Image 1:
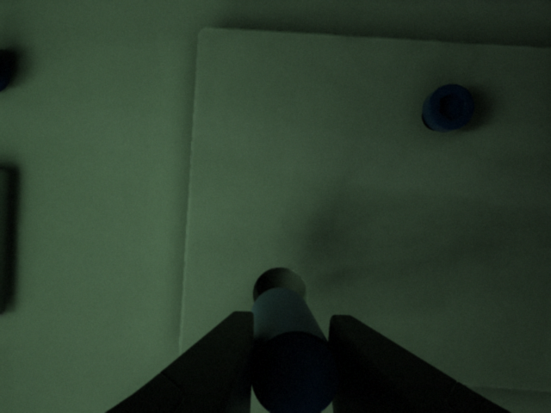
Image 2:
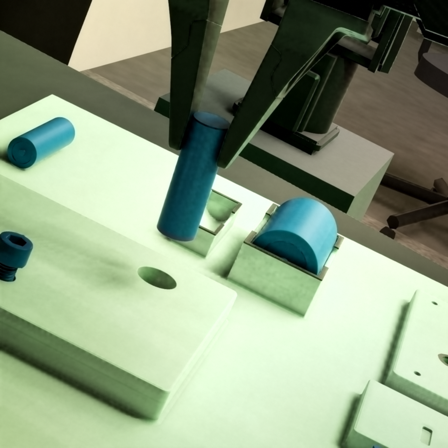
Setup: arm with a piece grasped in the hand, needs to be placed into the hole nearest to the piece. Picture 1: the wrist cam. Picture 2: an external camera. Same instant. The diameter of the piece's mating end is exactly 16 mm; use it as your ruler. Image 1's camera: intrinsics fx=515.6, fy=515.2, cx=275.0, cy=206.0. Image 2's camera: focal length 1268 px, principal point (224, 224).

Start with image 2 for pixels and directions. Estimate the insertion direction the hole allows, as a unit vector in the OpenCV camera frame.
[-0.38, 0.86, 0.35]
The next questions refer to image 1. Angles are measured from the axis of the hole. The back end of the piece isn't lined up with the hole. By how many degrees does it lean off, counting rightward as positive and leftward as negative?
+5°
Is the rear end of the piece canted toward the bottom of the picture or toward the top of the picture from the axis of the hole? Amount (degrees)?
Up, 3°
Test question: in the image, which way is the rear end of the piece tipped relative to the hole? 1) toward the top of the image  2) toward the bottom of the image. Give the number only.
1
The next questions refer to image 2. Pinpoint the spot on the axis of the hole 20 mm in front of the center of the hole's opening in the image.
(175, 235)
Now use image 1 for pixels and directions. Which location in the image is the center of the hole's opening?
(280, 294)
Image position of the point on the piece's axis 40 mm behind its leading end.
(291, 359)
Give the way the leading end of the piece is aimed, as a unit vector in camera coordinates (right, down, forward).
[-0.05, 0.00, 1.00]
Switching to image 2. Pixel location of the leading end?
(175, 232)
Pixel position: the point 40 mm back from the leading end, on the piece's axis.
(205, 142)
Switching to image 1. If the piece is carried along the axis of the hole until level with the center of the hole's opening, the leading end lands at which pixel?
(281, 299)
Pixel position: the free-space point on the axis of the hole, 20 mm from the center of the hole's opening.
(278, 309)
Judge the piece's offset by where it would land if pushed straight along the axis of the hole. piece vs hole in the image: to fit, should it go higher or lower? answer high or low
high
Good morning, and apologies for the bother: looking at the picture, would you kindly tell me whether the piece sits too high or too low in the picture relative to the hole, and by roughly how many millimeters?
Too low, by 2 mm
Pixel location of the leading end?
(279, 316)
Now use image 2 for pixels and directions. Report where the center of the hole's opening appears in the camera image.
(156, 277)
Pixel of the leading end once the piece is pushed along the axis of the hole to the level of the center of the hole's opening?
(156, 275)
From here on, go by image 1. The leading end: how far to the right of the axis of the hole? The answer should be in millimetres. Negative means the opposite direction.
0
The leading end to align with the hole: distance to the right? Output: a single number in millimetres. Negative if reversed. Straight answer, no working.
0
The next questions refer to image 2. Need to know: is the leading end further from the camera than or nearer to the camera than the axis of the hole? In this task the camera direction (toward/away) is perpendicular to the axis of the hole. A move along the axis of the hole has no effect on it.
Further
